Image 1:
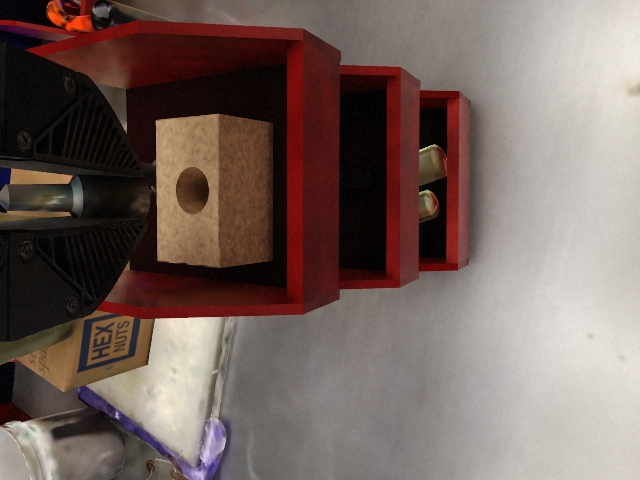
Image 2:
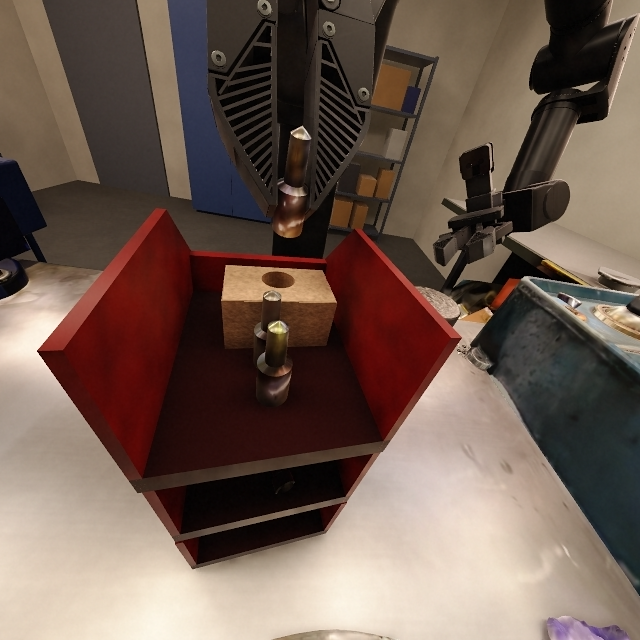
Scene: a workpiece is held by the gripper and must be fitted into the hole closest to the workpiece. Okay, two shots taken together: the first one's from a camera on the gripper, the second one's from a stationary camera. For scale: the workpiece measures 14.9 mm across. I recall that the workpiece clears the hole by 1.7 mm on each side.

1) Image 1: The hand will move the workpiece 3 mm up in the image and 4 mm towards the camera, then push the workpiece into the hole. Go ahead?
No. That move goes the wrong way. Tilt the workpiece's back end 16° towards the camera, pivoting on its leading end. Move the workpiece 3 mm up in the image and 4 mm away from the camera. Then push it straight in.
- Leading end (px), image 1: [141, 198]
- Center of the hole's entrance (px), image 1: [192, 190]
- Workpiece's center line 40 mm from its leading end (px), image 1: [12, 197]
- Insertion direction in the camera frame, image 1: [0.57, -0.06, 0.82]
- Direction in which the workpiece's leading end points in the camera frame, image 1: [0.78, -0.04, 0.63]
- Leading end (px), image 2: [287, 228]
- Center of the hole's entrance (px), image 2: [278, 279]
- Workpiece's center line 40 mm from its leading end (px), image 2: [300, 139]
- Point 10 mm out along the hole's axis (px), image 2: [279, 263]
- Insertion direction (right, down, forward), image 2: [-0.17, 0.78, 0.61]
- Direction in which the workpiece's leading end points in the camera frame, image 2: [-0.23, 0.57, 0.79]
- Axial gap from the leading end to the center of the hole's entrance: 27 mm
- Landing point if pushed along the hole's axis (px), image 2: [282, 275]
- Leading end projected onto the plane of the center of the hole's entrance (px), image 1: [200, 198]
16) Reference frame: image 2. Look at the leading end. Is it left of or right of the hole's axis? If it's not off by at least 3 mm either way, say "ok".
ok
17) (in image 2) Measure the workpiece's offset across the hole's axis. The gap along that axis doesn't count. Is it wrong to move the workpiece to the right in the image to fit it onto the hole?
Yes
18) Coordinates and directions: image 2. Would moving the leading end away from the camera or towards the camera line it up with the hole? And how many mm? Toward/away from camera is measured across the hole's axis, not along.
Towards, 5 mm
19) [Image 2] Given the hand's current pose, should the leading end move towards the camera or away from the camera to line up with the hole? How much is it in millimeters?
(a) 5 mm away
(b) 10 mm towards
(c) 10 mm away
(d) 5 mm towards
d
